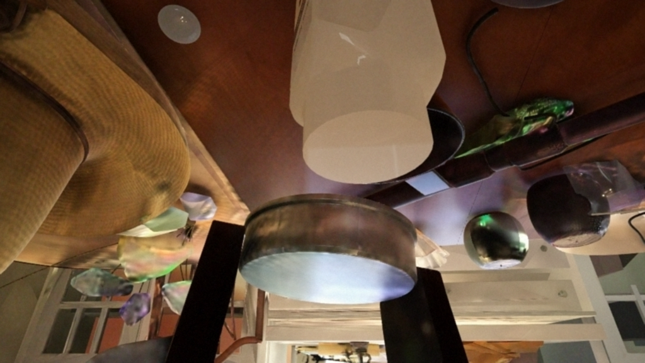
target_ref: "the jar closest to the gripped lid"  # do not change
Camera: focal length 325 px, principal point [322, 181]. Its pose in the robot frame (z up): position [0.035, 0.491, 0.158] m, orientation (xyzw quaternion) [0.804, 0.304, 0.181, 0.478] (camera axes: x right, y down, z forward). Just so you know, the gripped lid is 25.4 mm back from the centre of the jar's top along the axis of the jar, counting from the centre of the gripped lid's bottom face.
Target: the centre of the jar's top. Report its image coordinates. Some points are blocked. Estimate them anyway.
[366, 153]
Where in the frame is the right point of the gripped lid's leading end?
[416, 239]
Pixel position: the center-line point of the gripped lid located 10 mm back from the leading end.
[326, 275]
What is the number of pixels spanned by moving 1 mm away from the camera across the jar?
1.9
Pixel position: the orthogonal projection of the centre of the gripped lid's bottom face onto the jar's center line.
[372, 235]
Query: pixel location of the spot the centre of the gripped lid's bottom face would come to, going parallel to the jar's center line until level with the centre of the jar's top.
[328, 154]
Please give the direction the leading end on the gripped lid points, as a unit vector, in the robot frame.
[0.11, -0.01, -0.99]
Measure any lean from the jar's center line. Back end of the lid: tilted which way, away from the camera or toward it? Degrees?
Toward the camera, 5°
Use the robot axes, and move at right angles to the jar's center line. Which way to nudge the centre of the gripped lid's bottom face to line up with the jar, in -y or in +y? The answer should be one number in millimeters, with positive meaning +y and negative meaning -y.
+7.8
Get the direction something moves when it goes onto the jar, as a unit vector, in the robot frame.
[0.00, 0.00, -1.00]
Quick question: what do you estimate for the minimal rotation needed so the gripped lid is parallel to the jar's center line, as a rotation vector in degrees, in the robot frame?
[0, 6, 0]
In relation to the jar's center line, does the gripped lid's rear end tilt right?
no
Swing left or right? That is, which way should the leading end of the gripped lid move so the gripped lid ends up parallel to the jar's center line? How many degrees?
4 degrees left
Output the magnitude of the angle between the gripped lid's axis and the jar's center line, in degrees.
6
